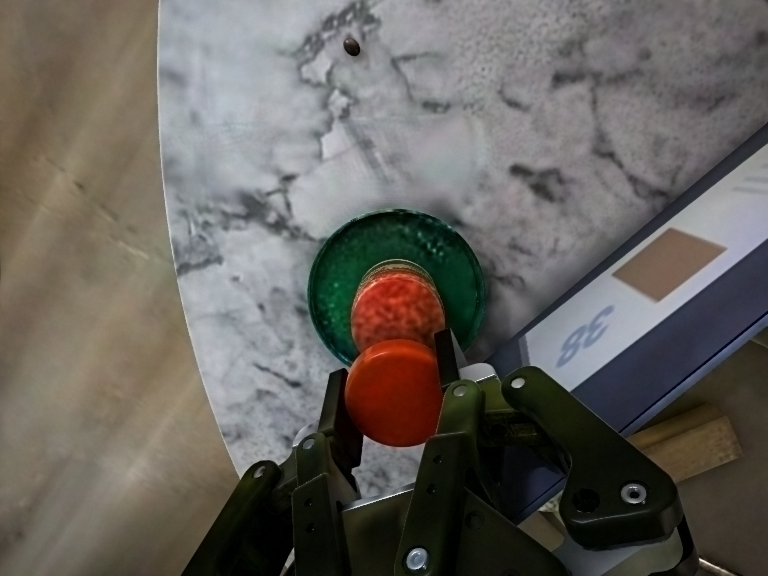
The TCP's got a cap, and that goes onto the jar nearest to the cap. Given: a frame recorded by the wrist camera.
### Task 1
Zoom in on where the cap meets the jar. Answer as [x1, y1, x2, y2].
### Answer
[220, 170, 570, 520]
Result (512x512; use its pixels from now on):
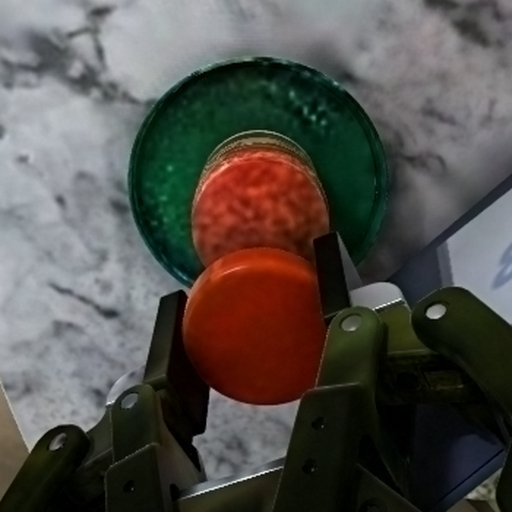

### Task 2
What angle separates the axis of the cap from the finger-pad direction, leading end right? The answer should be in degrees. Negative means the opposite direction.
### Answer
-1

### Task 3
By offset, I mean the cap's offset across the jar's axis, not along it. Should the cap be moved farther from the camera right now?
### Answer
No

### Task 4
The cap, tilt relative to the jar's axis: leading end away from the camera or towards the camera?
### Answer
Towards

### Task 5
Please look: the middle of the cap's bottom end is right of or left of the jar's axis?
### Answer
Right

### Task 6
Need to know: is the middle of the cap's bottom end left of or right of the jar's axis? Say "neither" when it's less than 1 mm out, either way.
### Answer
Right
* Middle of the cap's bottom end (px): (263, 318)
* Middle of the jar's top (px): (260, 230)
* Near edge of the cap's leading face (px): (267, 247)
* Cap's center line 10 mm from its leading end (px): (261, 338)
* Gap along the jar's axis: 13.1 mm
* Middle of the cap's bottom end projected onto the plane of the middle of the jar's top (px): (264, 299)
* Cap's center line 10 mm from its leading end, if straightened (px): (262, 335)
